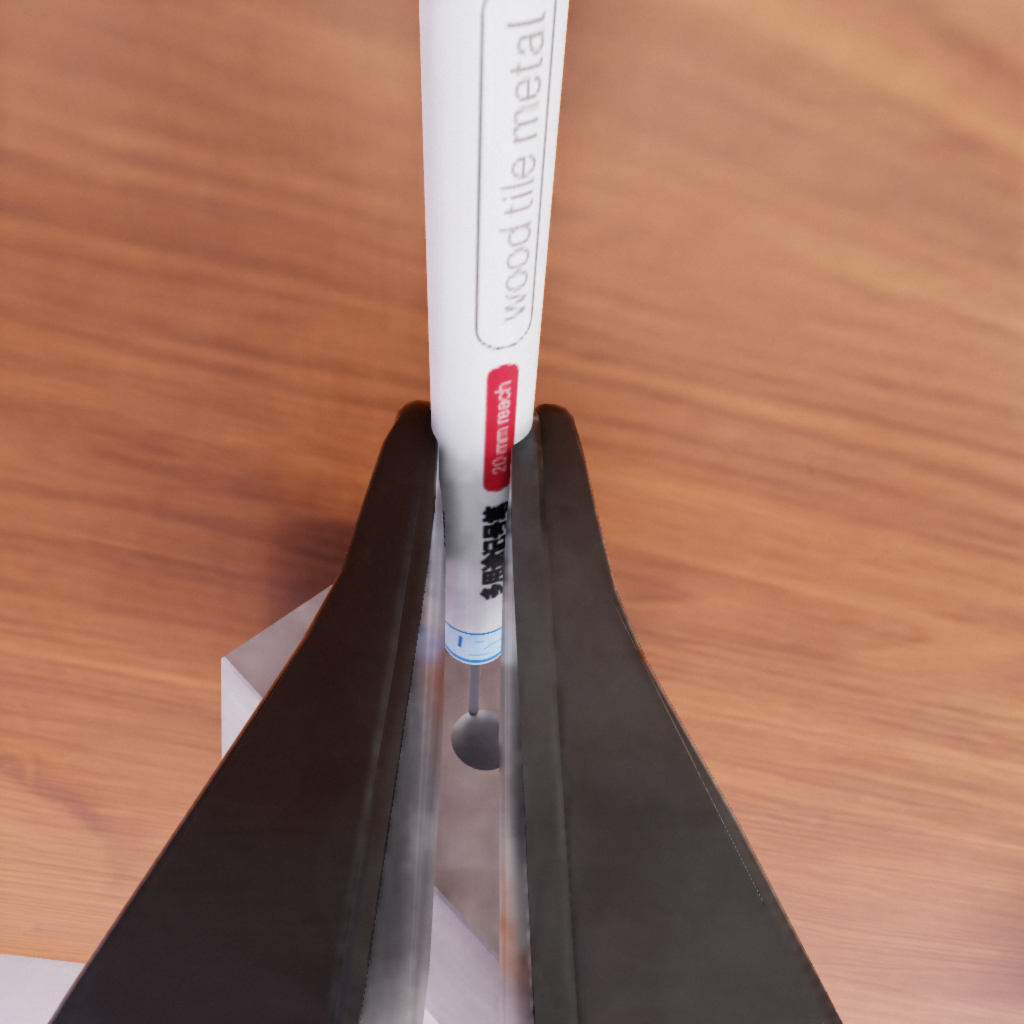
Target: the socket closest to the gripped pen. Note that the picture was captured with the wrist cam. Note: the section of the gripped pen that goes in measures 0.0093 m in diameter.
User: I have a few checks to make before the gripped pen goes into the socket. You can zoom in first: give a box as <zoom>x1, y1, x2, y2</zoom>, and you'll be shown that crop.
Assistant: <zoom>290, 560, 560, 830</zoom>
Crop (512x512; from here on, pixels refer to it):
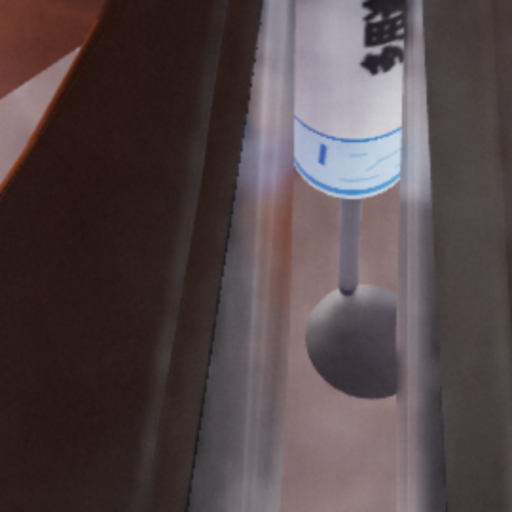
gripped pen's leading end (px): (348, 291)
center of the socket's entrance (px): (367, 340)
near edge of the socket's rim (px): (346, 394)
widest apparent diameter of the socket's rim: 125 px
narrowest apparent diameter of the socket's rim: 112 px
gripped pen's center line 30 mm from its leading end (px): (353, 98)
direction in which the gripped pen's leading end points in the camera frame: [-0.04, 0.61, 0.79]
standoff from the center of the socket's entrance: 1.41 cm
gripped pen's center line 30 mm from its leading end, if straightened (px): (422, 97)
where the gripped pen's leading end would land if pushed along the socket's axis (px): (319, 366)
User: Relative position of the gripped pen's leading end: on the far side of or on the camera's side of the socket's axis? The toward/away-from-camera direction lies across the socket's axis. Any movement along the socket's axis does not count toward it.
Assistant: camera's side
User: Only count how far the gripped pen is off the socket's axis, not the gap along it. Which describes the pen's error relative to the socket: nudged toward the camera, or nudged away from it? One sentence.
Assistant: It's nudged toward the camera.
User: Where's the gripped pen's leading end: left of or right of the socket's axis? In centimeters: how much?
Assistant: left, 0.31 cm
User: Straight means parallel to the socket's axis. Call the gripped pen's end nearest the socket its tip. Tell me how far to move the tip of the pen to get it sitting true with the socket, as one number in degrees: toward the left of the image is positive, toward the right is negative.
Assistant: 8.6°
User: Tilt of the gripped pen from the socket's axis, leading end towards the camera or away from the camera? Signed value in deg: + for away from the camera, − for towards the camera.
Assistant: 3.8
